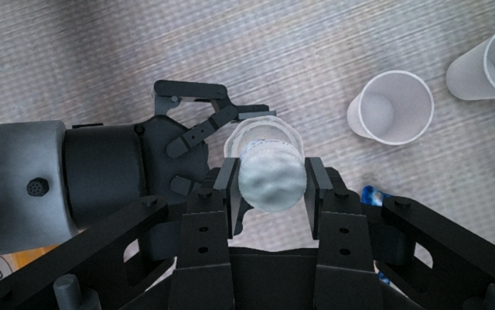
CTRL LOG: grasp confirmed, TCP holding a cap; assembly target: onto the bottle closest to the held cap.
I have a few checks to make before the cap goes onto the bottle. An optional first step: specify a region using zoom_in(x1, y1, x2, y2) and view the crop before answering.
zoom_in(210, 140, 310, 240)
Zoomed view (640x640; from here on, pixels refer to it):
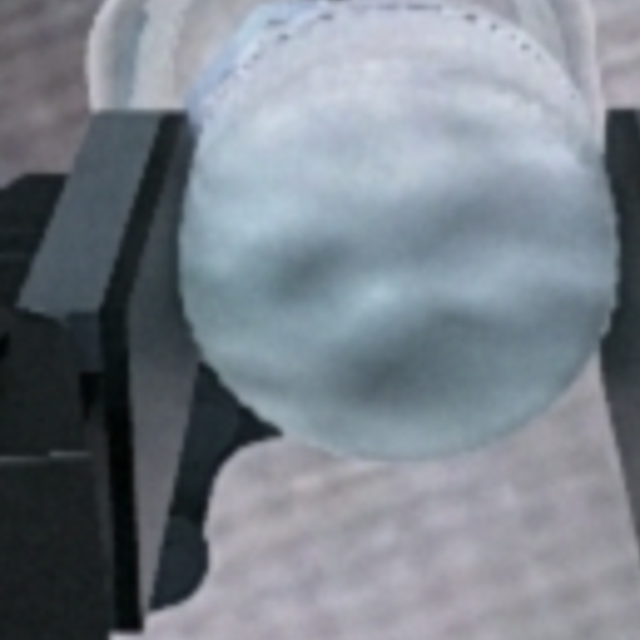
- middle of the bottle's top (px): (335, 146)
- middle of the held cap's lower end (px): (396, 182)
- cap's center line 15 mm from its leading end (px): (396, 265)
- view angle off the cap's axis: 23°
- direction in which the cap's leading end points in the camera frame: [0.07, -0.36, 0.93]

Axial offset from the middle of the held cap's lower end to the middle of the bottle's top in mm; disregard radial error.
Unclear when looking along the axis: about 0 to 15 mm. A side view would help.
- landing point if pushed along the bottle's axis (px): (395, 175)
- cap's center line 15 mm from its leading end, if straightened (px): (399, 198)

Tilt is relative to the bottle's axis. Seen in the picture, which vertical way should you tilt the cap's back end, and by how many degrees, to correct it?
Up, 19°

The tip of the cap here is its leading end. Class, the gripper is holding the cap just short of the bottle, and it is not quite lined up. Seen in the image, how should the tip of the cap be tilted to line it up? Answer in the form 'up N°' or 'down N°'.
down 19°

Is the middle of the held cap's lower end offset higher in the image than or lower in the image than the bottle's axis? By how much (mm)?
lower, 2.4 mm

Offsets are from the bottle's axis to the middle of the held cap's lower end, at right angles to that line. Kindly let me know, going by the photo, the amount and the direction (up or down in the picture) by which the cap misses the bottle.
Down, 2.4 mm
